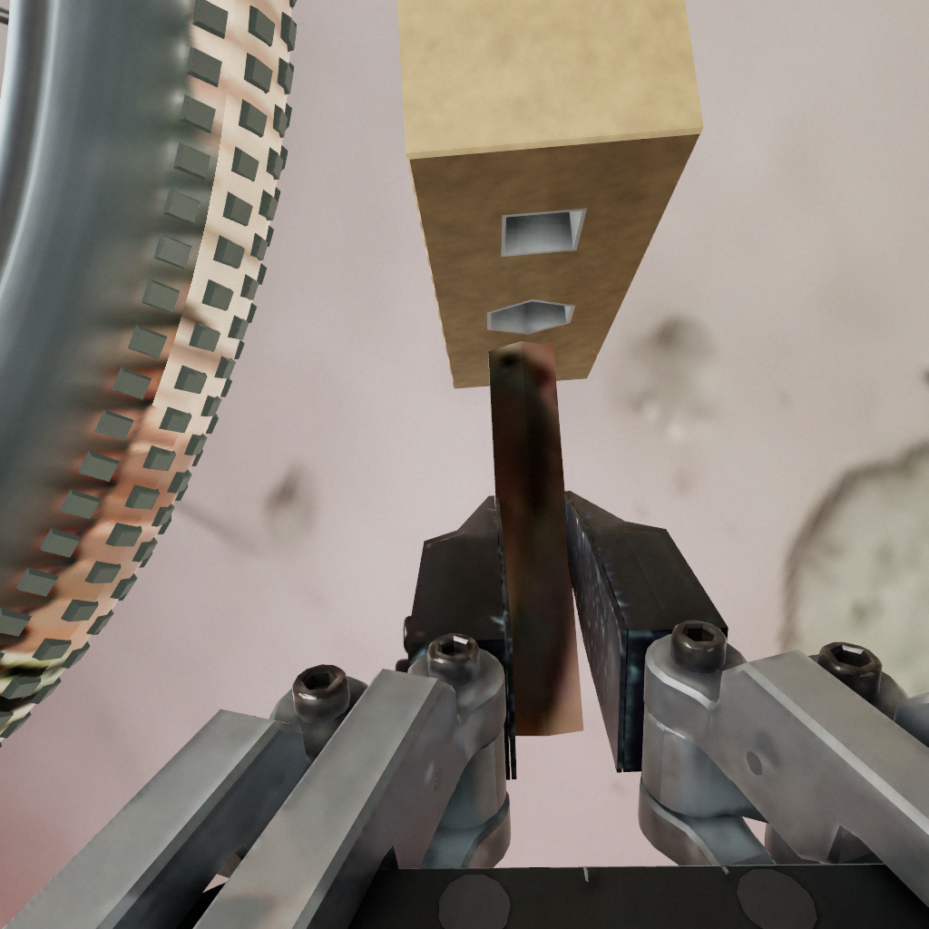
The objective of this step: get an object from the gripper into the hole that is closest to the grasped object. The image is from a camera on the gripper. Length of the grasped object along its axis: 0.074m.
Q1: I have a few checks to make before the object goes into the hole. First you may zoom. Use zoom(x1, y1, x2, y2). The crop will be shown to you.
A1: zoom(350, 240, 710, 600)
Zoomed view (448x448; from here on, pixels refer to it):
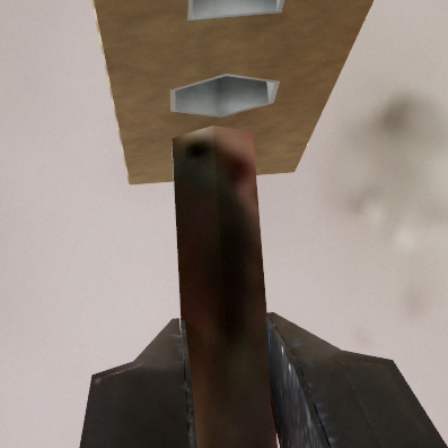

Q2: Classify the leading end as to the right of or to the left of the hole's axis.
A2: Left

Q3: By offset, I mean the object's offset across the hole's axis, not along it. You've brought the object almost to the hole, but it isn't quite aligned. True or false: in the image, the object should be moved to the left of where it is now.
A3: False

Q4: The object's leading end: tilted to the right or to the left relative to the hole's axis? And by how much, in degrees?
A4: 1° left

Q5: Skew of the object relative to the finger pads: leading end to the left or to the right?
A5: Left

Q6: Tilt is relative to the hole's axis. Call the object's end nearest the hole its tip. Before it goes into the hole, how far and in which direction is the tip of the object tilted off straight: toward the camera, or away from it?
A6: 5° away from the camera
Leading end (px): (211, 143)
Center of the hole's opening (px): (223, 96)
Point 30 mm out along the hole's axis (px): (238, 269)
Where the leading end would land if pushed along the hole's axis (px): (207, 99)
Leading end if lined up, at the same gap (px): (227, 141)
